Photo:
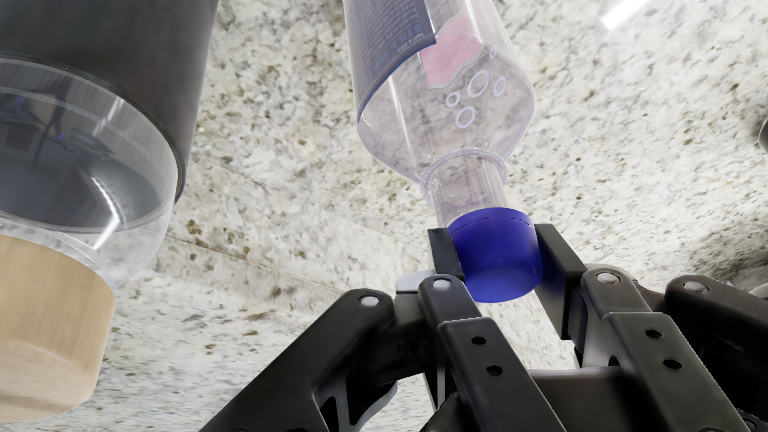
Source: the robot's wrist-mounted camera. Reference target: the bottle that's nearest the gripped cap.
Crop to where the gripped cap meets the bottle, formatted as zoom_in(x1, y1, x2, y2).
zoom_in(410, 140, 600, 330)
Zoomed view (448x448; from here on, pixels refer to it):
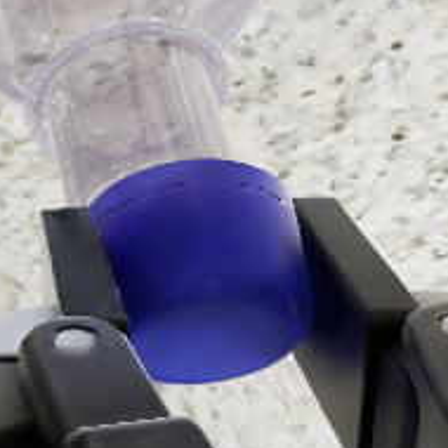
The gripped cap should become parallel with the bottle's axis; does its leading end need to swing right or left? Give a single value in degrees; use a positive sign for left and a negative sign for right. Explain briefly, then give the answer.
Leading end at (184, 221)
10 mm back along its center line: (195, 281)
If it were straight, that would be at (202, 279)
The difference has a component of 6.7 px left
At about 7.41 px/mm, that's 6.7 / 7.41 = 0.9 mm
Its rear end leans asin(0.9 / 10) = 5° that way, so its leading end points right
Final answer: +5
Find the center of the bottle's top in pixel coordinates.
(156, 206)
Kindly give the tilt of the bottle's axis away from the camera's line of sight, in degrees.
56°
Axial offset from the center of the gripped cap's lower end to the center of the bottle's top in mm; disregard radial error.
2.4 mm
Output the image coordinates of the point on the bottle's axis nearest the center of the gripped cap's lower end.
(160, 220)
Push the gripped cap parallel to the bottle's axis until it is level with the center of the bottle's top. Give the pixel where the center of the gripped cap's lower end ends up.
(180, 207)
